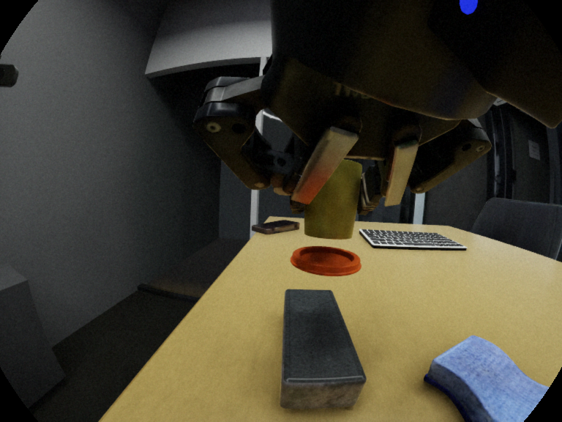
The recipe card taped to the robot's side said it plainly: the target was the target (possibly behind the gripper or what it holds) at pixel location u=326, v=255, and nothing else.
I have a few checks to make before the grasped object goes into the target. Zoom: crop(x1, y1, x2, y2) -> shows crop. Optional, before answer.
crop(270, 160, 400, 290)
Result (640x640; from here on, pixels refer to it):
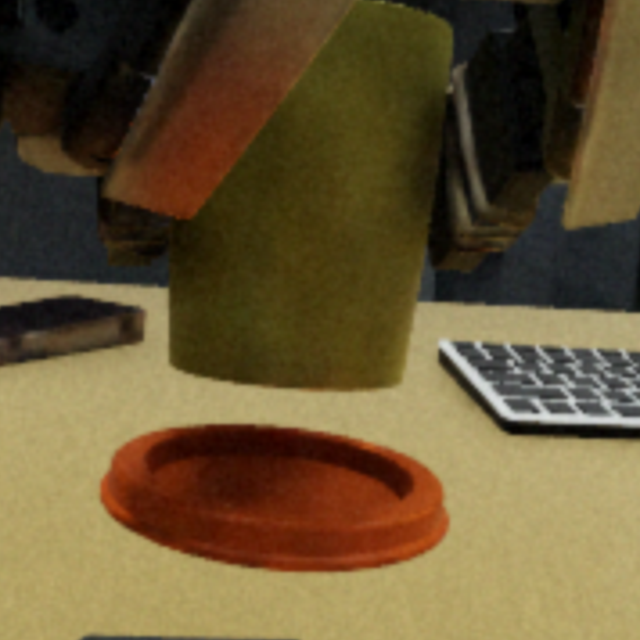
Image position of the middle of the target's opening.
(279, 468)
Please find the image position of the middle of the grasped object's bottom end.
(285, 374)
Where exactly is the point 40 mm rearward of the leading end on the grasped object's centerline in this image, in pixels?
(304, 113)
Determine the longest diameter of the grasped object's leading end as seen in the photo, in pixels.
235 px
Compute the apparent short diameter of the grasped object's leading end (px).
28 px
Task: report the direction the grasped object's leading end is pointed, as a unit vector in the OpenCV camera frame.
[-0.07, 1.00, 0.02]
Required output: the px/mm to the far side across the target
2.0
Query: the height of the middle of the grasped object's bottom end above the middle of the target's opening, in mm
11.9 mm
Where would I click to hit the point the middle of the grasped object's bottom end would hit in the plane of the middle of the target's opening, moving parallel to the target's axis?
(278, 449)
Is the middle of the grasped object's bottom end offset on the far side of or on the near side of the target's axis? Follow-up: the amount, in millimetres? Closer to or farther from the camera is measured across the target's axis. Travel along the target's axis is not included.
Far side, 10.0 mm
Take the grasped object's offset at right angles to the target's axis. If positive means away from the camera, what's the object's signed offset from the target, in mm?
+10.0 mm
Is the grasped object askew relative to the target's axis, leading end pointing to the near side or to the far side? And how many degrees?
Near side, 5.3°
